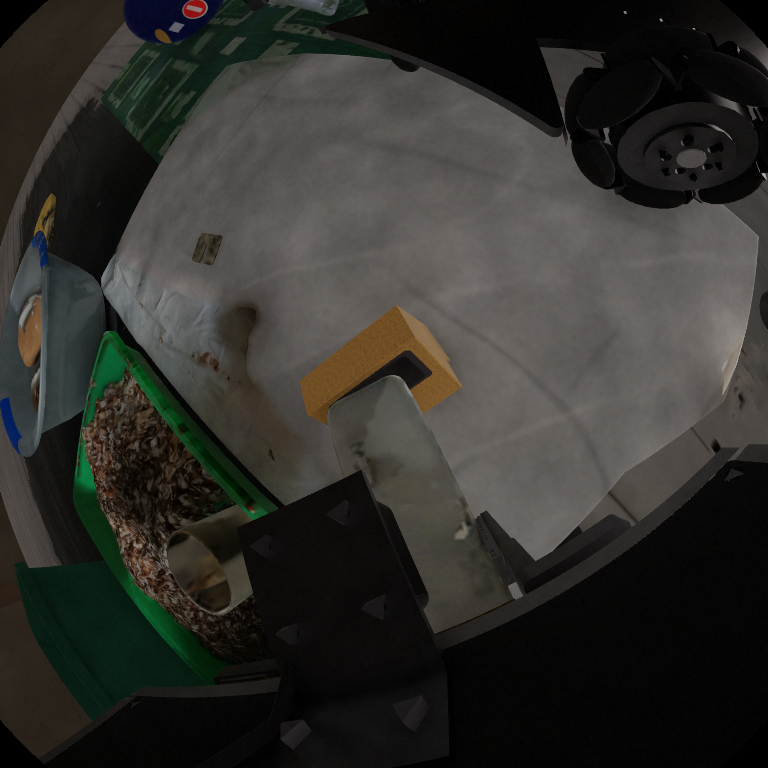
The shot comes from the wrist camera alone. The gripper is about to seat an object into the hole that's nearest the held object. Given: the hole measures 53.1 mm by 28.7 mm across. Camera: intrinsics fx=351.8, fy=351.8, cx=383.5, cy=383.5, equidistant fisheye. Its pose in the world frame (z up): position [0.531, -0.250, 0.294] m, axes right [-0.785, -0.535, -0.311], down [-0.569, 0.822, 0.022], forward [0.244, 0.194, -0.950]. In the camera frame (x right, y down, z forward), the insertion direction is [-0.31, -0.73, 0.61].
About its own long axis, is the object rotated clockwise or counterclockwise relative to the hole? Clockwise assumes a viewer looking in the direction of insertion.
Clockwise

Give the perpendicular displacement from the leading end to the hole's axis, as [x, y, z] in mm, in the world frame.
[-5.4, -6.3, -4.7]

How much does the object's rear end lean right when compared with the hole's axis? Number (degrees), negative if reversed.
1

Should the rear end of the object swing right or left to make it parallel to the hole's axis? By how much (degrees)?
Left, 1°

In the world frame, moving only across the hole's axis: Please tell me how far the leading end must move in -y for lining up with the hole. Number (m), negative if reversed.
0.006

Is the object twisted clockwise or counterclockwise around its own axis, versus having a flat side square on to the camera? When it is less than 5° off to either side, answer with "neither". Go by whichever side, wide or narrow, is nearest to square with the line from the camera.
Counterclockwise

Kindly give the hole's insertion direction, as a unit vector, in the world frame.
[0.81, -0.31, -0.50]

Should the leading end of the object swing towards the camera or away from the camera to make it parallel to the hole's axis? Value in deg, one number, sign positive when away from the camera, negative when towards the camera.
0
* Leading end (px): [367, 399]
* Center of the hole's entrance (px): [380, 390]
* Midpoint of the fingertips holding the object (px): [431, 551]
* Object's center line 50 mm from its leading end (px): [396, 470]
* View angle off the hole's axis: 53°
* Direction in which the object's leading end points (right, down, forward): [-0.33, -0.72, 0.62]
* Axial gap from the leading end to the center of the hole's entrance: 0.004 m
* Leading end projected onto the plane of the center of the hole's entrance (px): [365, 394]
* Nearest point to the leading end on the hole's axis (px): [382, 395]
